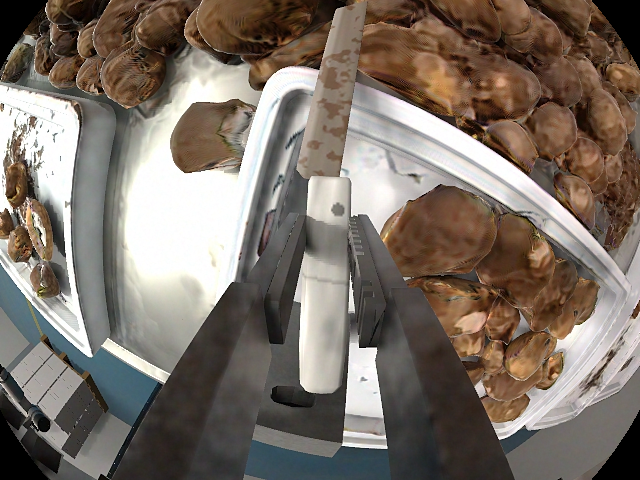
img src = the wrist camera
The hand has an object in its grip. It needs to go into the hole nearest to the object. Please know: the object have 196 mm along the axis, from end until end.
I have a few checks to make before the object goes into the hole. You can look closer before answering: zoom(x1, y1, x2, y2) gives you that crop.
zoom(220, 280, 410, 470)
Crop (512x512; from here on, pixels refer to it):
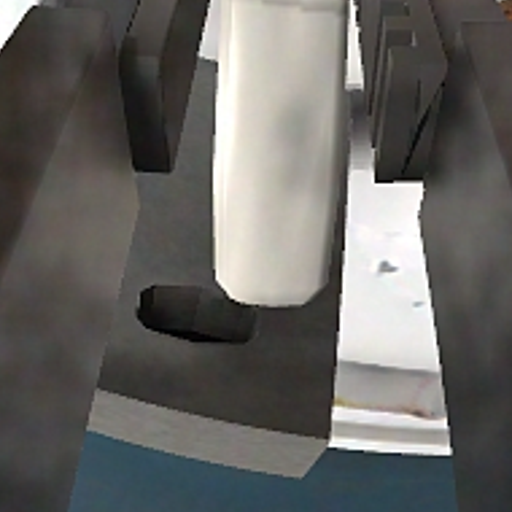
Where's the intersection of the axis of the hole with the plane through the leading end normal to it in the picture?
[204, 290]
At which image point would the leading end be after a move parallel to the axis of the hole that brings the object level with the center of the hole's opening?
[261, 322]
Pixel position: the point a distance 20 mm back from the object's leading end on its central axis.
[275, 210]
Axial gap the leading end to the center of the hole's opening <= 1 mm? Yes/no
No
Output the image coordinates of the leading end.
[270, 299]
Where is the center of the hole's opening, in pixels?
[198, 314]
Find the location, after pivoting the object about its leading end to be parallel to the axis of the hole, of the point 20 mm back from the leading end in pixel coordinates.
[295, 233]
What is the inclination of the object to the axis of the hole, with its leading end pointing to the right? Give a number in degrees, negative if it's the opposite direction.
11
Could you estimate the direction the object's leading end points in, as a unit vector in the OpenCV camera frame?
[-0.05, 0.99, 0.10]
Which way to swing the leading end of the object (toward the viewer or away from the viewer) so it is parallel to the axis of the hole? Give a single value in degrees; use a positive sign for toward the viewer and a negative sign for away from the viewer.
-14
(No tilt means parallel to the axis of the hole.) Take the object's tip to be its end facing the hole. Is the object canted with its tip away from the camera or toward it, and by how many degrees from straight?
Tip toward the camera, 14°
